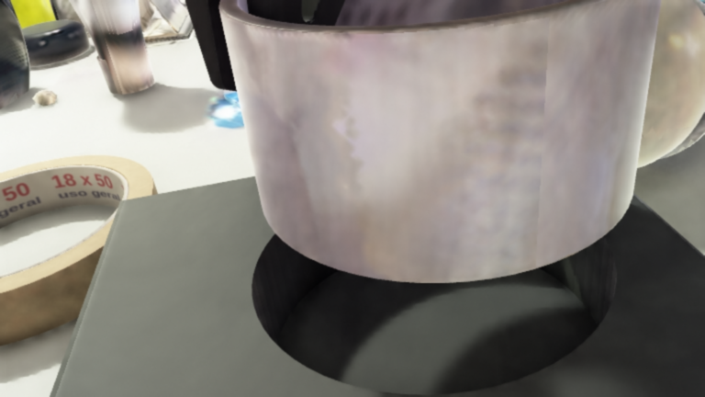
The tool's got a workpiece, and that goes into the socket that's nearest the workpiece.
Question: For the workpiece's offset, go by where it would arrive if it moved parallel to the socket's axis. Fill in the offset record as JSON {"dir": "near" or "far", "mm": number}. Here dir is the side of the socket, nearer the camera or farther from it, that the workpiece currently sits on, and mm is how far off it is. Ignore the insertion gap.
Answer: {"dir": "far", "mm": 6.2}
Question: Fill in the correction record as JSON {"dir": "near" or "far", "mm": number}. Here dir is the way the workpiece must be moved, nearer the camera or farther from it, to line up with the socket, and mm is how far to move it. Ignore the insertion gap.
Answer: {"dir": "near", "mm": 6.2}
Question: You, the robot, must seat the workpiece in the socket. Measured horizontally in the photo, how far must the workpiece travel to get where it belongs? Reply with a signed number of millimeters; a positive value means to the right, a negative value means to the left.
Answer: -4.2 mm
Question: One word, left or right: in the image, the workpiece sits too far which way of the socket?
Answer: right
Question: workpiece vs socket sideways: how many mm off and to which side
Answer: 4.2 mm, right
